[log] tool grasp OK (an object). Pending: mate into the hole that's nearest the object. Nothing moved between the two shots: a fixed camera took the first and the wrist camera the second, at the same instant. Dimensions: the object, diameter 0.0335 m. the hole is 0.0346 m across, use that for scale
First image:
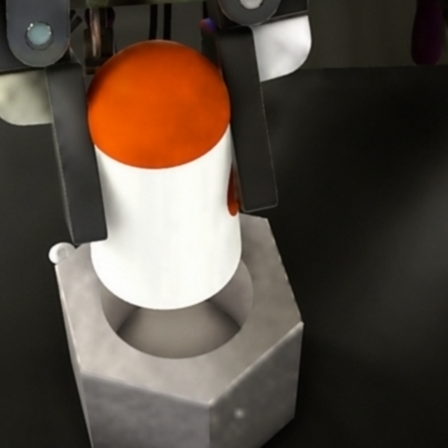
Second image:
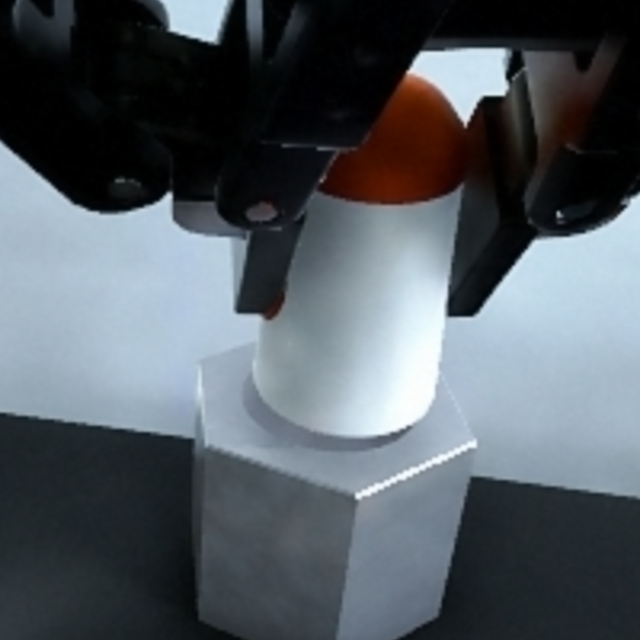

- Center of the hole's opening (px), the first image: (176, 292)
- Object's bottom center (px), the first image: (166, 250)
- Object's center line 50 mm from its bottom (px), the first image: (156, 95)
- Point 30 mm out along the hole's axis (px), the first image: (173, 217)
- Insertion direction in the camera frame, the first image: [0.09, 0.53, 0.84]
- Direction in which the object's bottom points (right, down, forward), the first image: [0.10, 0.59, 0.80]
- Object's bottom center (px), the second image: (342, 380)
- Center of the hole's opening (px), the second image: (328, 397)
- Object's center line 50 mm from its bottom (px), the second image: (377, 130)
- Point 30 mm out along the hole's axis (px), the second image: (345, 262)
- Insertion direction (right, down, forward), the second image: [-0.01, 0.85, 0.53]
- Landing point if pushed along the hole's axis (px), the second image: (337, 416)
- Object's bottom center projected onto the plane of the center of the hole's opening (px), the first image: (167, 270)
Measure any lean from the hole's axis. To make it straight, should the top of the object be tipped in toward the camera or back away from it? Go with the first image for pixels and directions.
It should be tipped 4 degrees in toward the camera.
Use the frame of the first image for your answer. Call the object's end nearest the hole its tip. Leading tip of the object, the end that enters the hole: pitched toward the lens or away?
Toward the lens
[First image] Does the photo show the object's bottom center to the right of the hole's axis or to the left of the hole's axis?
Left
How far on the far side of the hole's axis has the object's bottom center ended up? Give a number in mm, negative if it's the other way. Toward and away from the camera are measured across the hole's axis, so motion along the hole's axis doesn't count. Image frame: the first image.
+6
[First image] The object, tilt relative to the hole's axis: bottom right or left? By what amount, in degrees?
0°
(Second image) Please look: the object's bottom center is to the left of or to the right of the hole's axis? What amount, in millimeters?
Right, 2 mm
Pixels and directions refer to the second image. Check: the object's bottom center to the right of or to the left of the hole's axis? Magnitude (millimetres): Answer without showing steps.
Right, 2 mm
